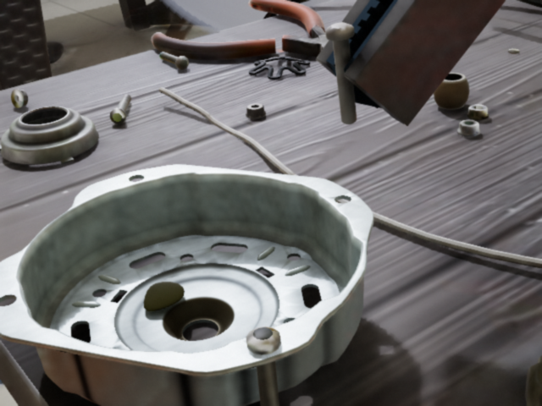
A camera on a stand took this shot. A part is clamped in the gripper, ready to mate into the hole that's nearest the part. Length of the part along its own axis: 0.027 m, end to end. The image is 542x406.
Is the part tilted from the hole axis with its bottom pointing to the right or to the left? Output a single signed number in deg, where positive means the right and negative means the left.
4
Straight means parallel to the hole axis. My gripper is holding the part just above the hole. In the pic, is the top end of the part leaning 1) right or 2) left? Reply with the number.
2
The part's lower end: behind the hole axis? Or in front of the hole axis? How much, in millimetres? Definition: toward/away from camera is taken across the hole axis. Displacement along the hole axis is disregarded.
Behind, 6 mm
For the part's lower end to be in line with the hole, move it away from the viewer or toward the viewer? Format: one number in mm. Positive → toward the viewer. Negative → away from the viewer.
6
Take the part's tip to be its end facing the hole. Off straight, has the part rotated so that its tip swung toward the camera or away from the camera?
Away from the camera
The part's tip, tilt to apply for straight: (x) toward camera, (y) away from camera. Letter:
x
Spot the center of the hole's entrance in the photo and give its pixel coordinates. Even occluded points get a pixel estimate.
(342, 199)
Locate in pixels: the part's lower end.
(349, 122)
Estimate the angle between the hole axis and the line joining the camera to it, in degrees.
61°
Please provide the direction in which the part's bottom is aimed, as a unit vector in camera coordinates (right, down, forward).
[0.15, 0.84, 0.53]
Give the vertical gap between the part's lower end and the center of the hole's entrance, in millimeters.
21 mm
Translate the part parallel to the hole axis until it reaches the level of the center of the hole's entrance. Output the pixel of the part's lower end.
(351, 189)
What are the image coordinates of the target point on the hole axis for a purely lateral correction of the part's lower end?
(340, 130)
